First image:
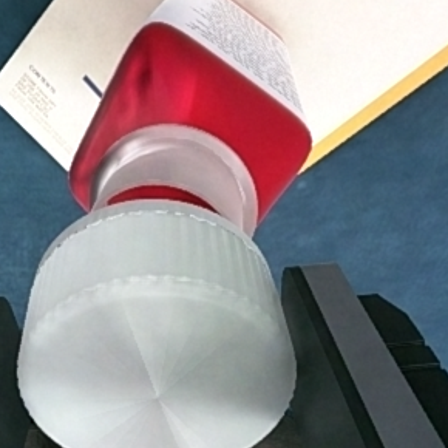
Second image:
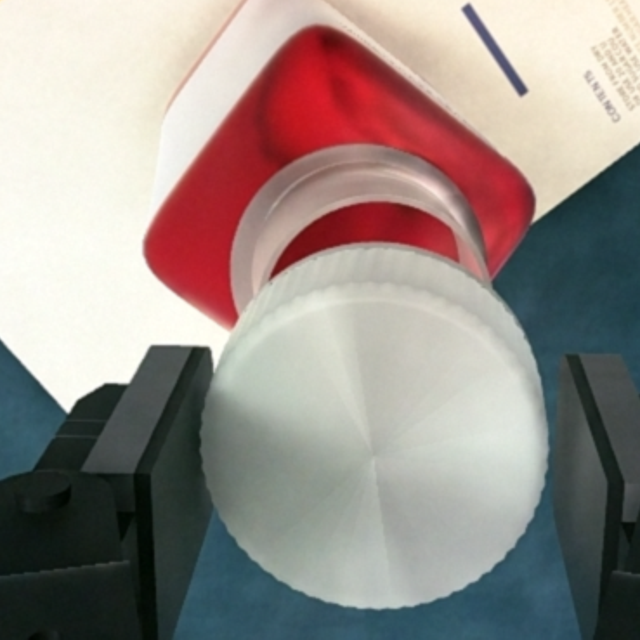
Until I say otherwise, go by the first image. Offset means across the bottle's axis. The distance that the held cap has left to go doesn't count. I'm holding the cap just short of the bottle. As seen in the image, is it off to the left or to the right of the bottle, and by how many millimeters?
To the right, 1 mm

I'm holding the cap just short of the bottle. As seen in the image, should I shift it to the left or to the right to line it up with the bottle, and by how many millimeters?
To the left, 1 mm

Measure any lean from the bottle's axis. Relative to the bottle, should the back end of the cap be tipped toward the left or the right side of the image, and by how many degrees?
Toward the left side, 9.6 degrees

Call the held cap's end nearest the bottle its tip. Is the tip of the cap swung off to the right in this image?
No.

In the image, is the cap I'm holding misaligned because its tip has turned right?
No

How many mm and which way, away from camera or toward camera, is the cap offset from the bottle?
4 mm toward the camera.
